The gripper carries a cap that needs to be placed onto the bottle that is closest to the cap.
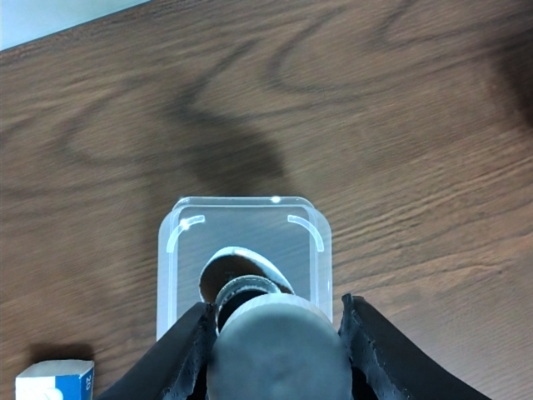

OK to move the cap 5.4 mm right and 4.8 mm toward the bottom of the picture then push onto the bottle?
No. That move goes the wrong way. Swing the cap's tail end 5 degrees right and 4 degrees toward the bottom of the picture, pivoting on its leading end. Shift the cap 5.4 mm left and 4.8 mm toward the bottom of the picture. Then slide it straight on.
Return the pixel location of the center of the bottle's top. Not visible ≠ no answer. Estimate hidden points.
(251, 324)
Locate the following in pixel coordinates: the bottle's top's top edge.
(251, 289)
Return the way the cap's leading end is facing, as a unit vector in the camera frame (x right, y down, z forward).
[0.03, 0.11, 0.99]
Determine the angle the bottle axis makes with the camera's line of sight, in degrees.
15
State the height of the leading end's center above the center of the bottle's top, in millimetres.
46.2
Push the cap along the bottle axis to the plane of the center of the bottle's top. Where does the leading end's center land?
(266, 310)
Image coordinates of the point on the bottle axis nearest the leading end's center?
(256, 378)
